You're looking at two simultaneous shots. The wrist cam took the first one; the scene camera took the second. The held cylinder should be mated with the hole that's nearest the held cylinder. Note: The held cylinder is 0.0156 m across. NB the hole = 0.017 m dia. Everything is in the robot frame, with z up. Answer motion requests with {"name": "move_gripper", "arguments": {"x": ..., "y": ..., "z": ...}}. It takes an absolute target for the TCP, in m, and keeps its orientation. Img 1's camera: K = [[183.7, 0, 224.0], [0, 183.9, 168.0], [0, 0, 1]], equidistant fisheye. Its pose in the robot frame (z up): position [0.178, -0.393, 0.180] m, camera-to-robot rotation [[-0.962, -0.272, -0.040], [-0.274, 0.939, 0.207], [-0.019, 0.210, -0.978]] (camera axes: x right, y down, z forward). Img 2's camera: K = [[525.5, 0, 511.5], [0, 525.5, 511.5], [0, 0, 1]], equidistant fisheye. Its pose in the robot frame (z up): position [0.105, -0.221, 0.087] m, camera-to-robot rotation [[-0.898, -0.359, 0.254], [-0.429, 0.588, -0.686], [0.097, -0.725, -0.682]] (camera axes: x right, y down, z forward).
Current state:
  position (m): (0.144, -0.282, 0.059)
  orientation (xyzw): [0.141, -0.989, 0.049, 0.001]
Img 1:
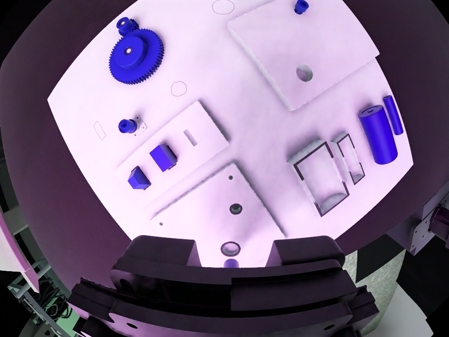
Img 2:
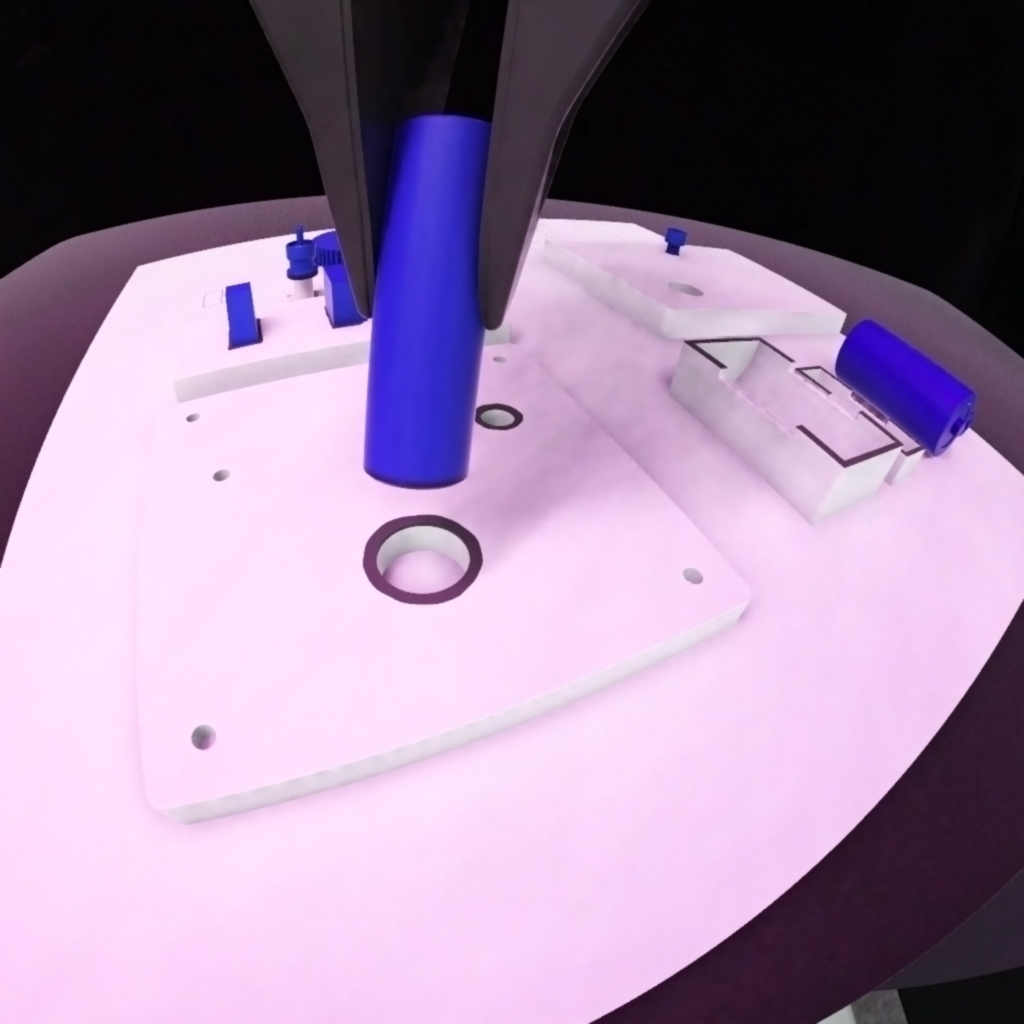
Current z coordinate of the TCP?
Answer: 0.059
